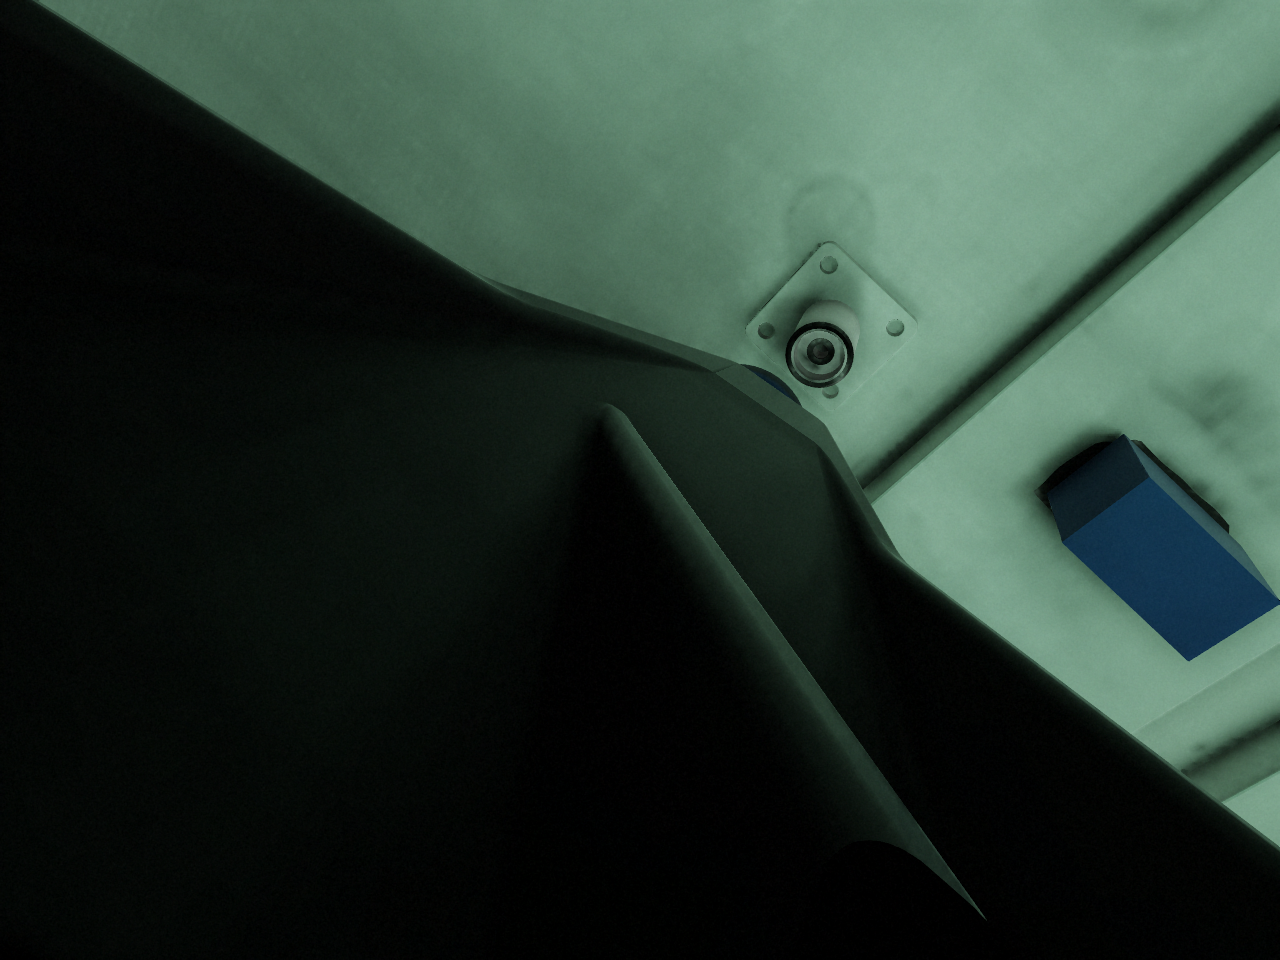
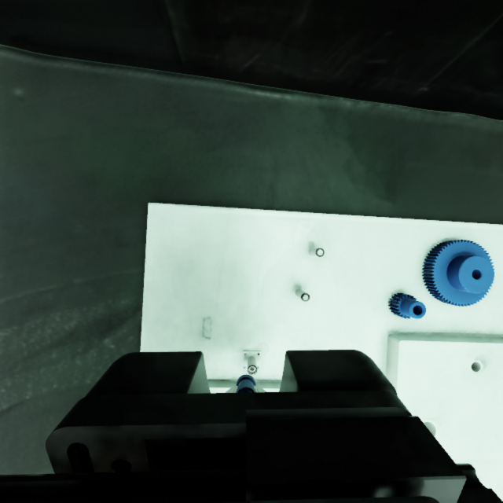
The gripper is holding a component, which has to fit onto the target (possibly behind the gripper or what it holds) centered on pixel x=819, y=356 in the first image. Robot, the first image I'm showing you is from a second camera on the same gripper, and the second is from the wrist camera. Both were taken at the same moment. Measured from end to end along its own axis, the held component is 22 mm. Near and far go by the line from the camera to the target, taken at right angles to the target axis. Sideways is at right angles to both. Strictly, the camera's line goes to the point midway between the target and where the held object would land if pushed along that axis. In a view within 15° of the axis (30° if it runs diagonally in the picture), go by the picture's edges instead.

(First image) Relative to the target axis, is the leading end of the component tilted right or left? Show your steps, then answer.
Leading end at [741, 428]
10 mm back along its center line: [716, 458]
If it were straight, that would be at [723, 461]
The difference has a component of 8.7 px left
At about 10.3 px/mm, that's 8.7 / 10.3 = 0.8 mm
Its rear end leans asin(0.8 / 10) = 5° that way, so its leading end points right
=> right
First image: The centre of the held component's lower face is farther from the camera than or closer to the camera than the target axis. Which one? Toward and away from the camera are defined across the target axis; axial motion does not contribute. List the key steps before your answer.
The first image: leading end at [741, 428], target at [819, 356]
The second image: leading end at [246, 384], target at [252, 370]
Let g be the gap along the axis, d the offset away from the first image's camera, and s the offset to the right in the first image
s ≈ -4.5 mm
In the first image it looks 9.9 mm out along the axis: 0.26 g + 0.96 d + 0.07 s = 9.9
In the second image it looks 8.2 mm out along the axis: 0.52 g + 0.17 d + 0.84 s = 8.2
Solving: g = 21.5 mm, d = 4.8 mm
=> farther
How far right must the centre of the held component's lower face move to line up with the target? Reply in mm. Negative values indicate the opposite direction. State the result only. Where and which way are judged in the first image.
4.5
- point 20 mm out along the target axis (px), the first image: [800, 403]
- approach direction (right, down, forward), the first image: [0.27, -0.37, 0.89]
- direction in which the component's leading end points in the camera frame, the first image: [0.34, -0.33, 0.88]
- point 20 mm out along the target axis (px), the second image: [253, 386]
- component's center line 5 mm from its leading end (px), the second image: [246, 388]
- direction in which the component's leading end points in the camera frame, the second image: [-0.02, 0.08, 1.00]
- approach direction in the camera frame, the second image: [-0.05, 0.00, 1.00]
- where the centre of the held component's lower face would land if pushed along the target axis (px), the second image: [245, 367]
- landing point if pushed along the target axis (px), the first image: [770, 375]
